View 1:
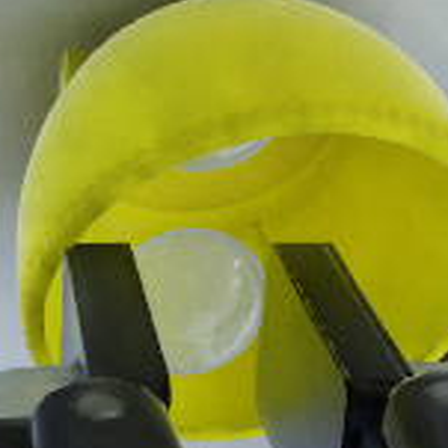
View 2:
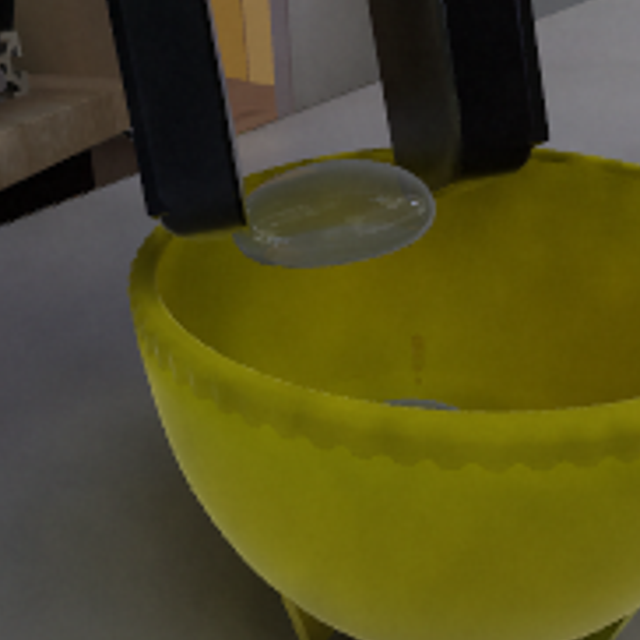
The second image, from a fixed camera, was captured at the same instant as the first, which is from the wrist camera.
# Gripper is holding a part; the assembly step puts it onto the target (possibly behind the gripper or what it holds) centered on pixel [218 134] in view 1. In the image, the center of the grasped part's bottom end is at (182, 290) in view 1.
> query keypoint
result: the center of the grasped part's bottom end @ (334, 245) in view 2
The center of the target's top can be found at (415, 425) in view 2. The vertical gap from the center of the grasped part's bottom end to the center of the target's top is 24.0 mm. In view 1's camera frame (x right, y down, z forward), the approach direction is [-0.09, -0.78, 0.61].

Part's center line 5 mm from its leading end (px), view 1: (188, 316)
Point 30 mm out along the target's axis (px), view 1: (271, 311)
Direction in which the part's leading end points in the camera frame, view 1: [-0.02, -0.65, 0.76]
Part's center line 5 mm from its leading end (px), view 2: (327, 191)
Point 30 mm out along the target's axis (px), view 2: (424, 166)
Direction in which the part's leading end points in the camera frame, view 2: [0.15, 0.93, 0.33]
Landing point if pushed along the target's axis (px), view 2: (340, 445)
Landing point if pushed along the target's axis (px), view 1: (147, 151)
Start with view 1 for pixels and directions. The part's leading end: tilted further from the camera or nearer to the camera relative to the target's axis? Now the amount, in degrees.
12° further
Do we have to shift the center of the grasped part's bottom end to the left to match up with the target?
No
